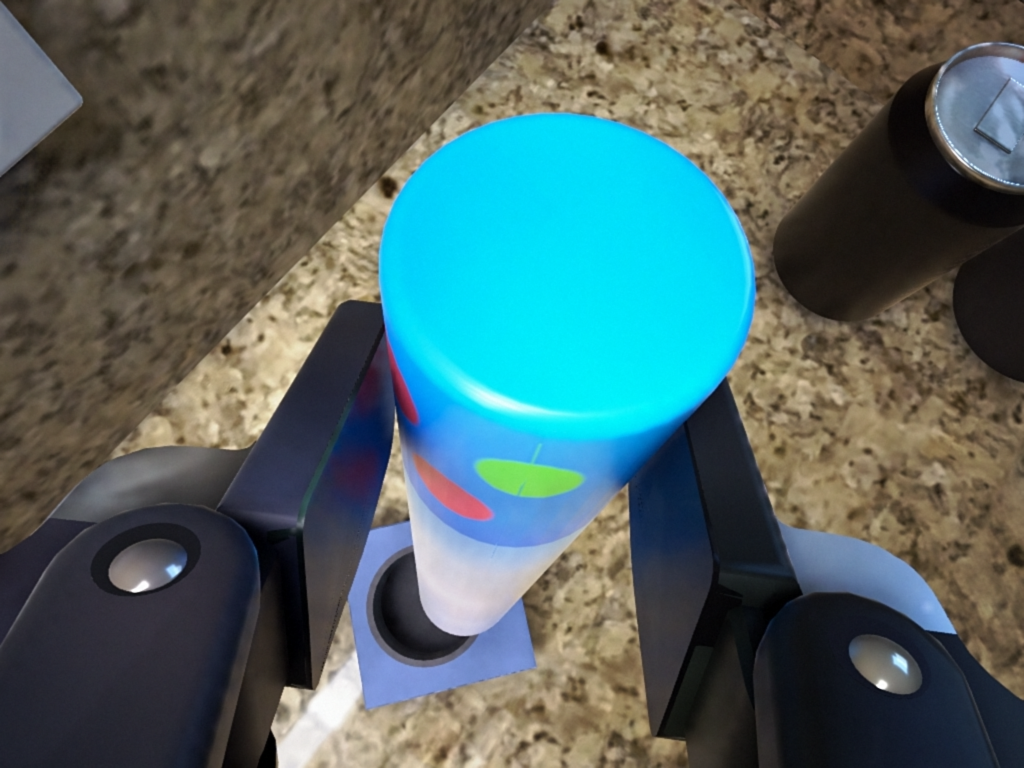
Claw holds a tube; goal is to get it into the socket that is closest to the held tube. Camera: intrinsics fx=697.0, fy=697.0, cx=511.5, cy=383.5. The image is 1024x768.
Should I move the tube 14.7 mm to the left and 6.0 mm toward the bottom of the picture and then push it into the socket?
Not yet. Tilt the tube's rear end 2° to the left and 9° toward the bottom of the picture, pivoting on its leading end. Then make that move, and guide it straight in.
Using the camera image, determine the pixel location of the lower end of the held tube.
(465, 587)
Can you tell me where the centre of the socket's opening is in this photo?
(426, 603)
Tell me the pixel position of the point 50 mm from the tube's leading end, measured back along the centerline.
(470, 566)
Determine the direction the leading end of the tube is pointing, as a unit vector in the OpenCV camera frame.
[-0.09, 0.40, 0.91]
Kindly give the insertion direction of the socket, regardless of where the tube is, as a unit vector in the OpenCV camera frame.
[-0.05, 0.25, 0.97]
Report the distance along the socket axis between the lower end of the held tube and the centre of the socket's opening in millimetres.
Unclear when looking along the axis: roughly 0 to 10 mm. A side view would settle it.
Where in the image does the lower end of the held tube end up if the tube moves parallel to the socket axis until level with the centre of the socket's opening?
(465, 587)
